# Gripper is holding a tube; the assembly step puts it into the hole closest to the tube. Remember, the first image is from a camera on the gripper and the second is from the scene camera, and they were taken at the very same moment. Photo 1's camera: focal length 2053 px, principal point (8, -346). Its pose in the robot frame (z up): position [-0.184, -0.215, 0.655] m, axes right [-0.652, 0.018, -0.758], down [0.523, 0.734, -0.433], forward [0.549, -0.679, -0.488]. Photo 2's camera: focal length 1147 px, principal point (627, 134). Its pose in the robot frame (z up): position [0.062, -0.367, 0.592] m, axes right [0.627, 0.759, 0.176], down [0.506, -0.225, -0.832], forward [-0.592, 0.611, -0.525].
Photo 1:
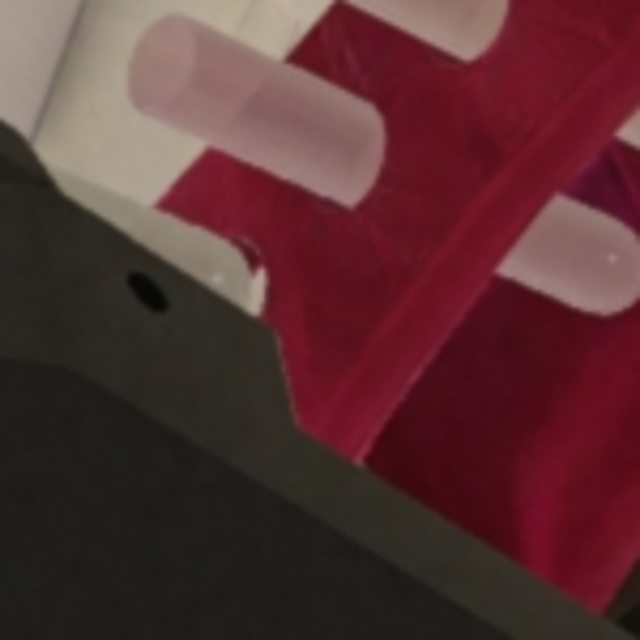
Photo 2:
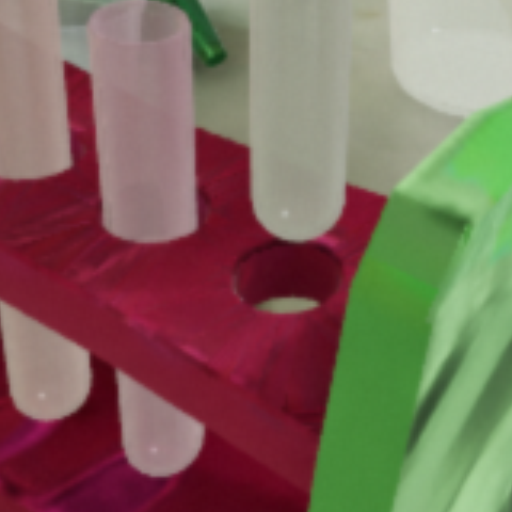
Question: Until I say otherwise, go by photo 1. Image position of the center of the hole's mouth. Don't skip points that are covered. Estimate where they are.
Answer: (219, 292)

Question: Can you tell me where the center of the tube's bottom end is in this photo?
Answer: (236, 301)

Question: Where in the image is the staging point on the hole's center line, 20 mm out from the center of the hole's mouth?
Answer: (85, 239)

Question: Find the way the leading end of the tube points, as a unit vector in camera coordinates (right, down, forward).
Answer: [0.76, 0.44, 0.48]

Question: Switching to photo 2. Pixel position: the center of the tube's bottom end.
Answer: (298, 231)

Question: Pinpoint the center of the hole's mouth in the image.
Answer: (288, 274)

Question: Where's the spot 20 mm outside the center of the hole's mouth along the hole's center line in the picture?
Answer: (291, 138)

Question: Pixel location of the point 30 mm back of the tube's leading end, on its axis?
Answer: (301, 20)

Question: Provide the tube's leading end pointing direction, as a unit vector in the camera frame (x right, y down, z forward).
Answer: [-0.17, 0.83, 0.54]

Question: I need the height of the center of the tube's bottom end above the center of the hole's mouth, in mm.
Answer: 2 mm

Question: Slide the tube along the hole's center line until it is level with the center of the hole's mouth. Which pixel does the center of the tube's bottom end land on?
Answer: (297, 245)

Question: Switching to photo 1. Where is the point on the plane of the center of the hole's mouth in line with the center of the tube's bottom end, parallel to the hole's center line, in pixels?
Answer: (252, 307)

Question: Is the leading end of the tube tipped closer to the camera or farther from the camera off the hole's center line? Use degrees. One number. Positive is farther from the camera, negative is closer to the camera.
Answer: -1

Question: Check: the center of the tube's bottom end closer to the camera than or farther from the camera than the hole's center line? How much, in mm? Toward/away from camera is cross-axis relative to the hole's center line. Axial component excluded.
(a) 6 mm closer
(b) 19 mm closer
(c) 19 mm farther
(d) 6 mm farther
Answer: a
